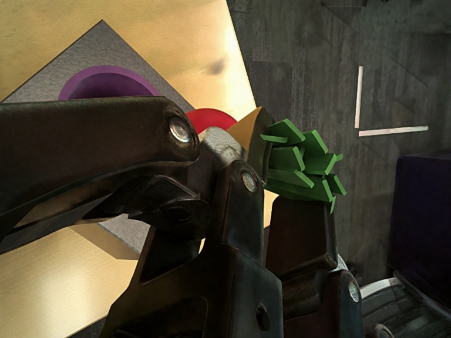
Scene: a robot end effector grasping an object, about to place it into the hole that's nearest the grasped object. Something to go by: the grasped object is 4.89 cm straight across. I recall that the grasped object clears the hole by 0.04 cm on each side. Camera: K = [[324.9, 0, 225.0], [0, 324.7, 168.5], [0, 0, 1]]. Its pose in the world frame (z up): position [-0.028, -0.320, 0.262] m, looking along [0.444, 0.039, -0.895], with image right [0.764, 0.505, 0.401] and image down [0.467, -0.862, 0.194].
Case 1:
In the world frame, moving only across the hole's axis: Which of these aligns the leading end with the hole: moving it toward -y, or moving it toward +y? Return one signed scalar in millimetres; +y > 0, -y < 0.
6.8
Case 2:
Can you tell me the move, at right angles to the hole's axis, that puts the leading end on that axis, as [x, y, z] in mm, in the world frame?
[-41.1, 6.8, -3.3]
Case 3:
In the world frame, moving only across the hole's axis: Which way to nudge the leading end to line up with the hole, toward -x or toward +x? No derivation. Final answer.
-x
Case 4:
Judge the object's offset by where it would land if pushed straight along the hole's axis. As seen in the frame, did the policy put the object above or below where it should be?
Below
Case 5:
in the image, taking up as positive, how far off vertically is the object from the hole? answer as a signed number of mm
-21.1 mm
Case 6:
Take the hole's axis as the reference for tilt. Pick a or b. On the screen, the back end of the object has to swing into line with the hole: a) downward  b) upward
b
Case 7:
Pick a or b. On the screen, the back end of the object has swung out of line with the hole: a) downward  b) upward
a
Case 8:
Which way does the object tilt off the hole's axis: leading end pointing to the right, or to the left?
right
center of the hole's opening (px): (120, 119)
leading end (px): (208, 159)
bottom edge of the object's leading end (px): (201, 209)
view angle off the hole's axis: 27.3°
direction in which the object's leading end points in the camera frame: [-0.47, -0.04, 0.88]
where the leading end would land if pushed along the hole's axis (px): (182, 170)
